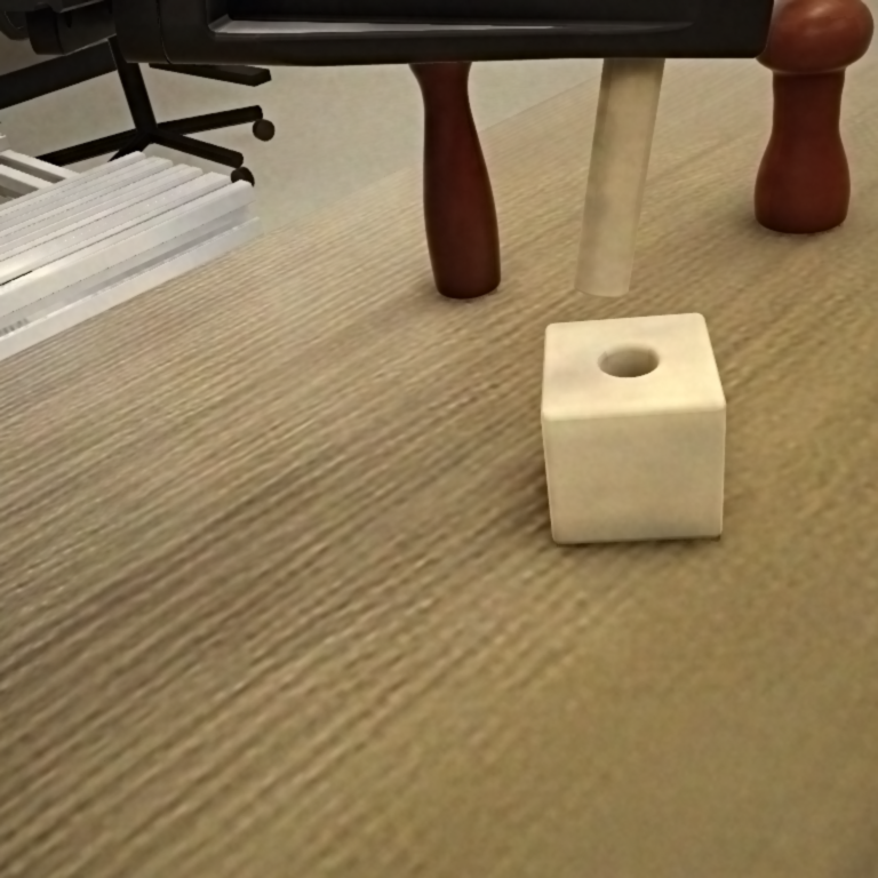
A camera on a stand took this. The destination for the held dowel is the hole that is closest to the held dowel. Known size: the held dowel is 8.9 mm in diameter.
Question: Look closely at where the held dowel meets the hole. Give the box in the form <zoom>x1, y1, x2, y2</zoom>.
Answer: <zoom>430, 110, 790, 470</zoom>
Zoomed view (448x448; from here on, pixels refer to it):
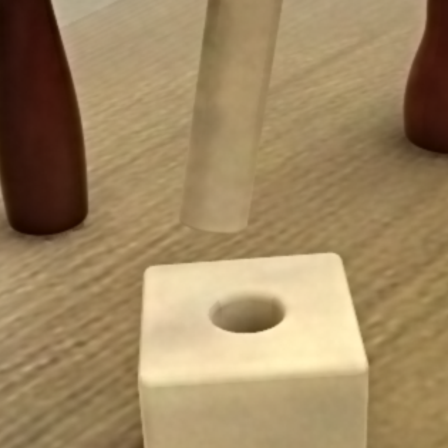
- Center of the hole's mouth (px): x=247, y=310
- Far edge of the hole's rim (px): x=245, y=290
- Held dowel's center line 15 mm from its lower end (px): x=229, y=109
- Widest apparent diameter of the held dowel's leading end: 68 px
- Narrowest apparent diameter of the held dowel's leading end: 21 px
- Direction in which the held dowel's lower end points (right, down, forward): [-0.07, 0.89, 0.46]
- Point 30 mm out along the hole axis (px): x=239, y=101
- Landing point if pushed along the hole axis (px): x=216, y=311
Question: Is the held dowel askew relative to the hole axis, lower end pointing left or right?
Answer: Left
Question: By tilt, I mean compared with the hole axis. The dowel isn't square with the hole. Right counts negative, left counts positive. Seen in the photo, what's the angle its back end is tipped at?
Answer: -11°
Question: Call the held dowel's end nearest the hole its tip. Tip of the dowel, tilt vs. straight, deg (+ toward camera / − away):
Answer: 10°
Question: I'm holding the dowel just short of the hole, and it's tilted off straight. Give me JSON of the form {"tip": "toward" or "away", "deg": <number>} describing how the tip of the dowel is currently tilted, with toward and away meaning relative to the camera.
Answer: {"tip": "toward", "deg": 10}
